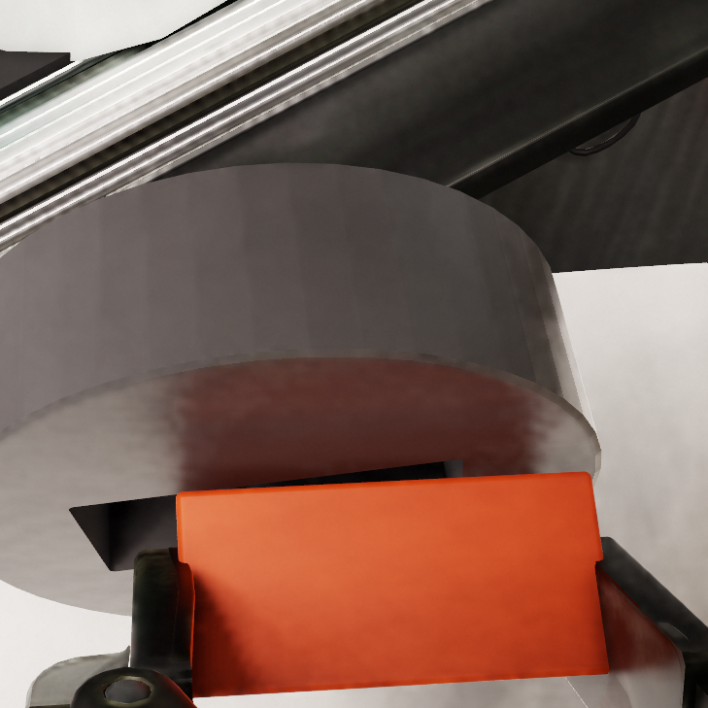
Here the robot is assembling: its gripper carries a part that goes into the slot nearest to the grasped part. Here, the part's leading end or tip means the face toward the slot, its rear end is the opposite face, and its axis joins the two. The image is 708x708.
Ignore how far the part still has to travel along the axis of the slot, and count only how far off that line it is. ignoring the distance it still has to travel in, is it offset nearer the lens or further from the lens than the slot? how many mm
nearer the lens, 15.9 mm
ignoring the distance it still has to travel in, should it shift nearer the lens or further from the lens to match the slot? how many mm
further from the lens, 15.9 mm
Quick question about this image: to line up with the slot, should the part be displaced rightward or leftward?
It should be displaced leftward.
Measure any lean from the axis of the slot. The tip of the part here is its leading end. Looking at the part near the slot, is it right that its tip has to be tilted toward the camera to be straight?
No
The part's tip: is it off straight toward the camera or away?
Toward, by 16°.
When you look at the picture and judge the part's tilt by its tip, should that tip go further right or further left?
The tip should go further left.
